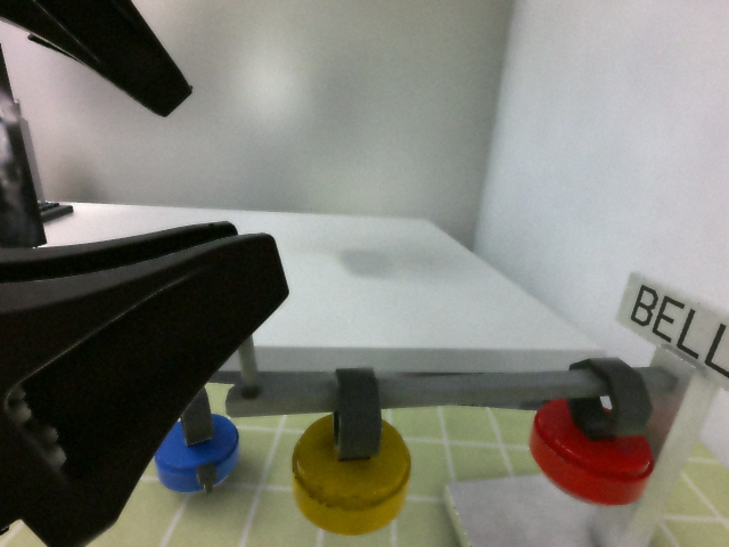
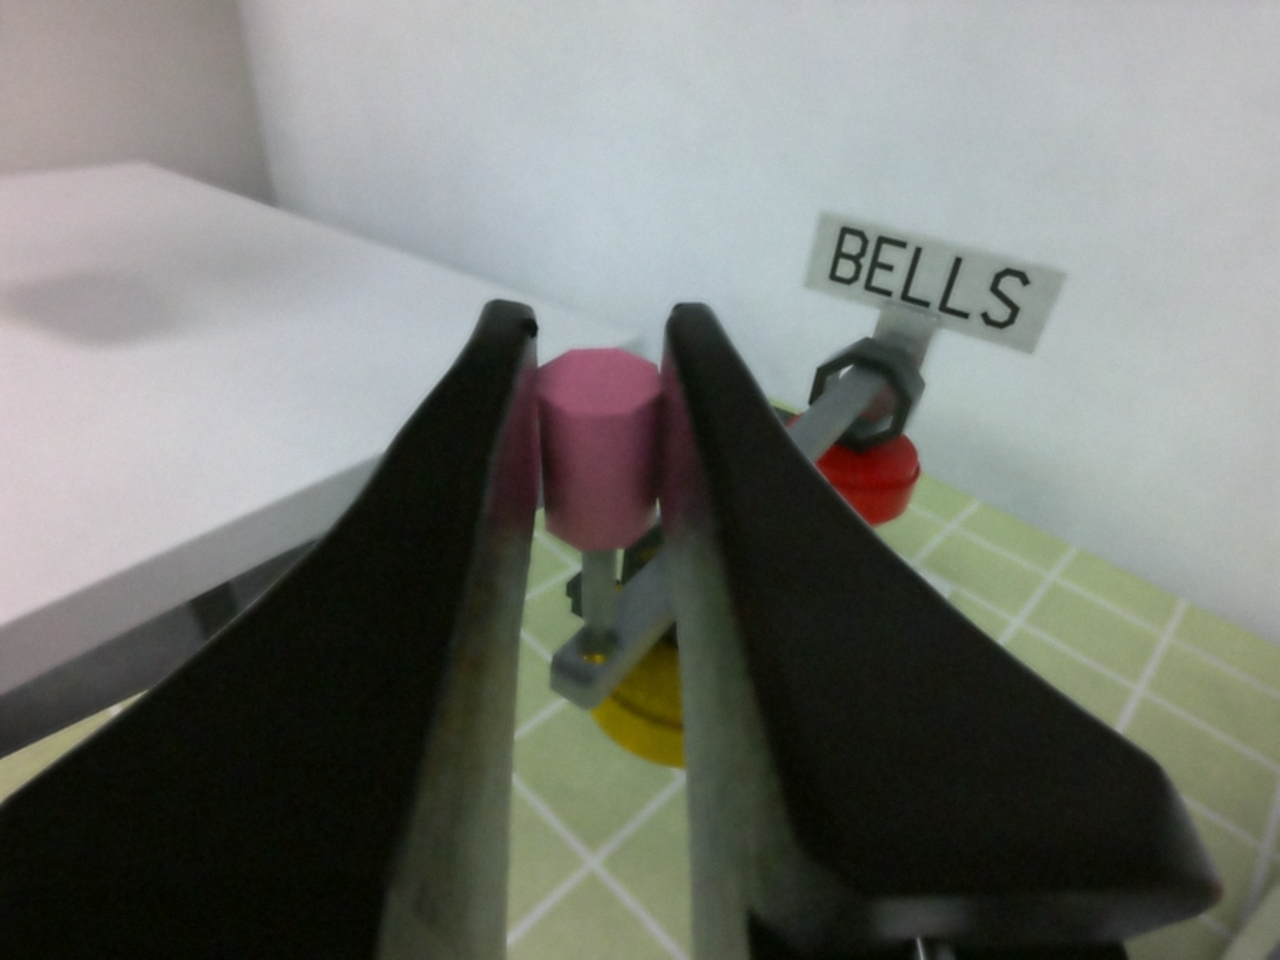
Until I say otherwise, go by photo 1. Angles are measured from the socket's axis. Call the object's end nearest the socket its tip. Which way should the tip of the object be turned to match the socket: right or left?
Left
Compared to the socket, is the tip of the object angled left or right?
Right.
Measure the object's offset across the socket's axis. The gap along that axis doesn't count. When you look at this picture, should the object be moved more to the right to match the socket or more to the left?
left
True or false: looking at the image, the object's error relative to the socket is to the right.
True
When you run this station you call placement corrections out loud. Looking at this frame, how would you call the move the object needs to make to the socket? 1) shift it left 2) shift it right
1
